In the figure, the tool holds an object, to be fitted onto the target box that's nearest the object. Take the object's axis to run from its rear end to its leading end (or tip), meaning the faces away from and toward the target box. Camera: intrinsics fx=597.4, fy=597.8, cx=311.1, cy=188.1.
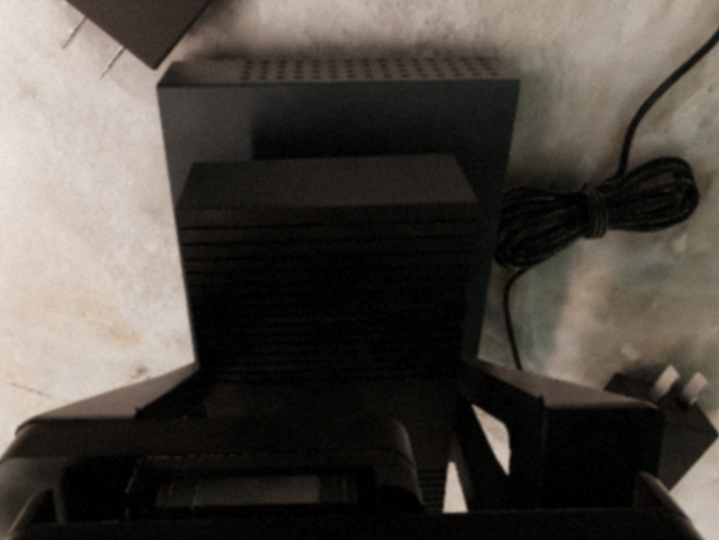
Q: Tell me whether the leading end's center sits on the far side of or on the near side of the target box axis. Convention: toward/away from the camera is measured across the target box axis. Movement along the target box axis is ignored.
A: far side
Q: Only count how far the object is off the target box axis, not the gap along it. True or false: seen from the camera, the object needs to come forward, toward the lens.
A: True
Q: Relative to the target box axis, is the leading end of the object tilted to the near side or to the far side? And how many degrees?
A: 1 degree to the far side
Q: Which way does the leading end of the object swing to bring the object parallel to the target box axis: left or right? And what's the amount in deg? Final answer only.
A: 0 degrees
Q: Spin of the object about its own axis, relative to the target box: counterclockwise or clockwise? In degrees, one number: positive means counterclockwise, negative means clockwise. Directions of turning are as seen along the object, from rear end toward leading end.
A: 1
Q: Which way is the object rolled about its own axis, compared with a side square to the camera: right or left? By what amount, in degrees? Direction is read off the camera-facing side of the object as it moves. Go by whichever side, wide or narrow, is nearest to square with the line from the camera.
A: 1 degree right
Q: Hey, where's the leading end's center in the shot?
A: (328, 361)
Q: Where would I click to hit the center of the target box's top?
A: (336, 310)
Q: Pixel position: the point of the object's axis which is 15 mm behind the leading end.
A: (329, 398)
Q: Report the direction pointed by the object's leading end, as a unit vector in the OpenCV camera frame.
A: [-0.01, -0.46, 0.89]
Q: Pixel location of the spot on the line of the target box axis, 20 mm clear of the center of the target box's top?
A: (339, 353)
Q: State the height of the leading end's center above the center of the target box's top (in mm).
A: 17.7
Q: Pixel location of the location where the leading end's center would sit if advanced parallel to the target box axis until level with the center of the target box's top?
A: (326, 323)
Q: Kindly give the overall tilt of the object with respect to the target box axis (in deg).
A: 1
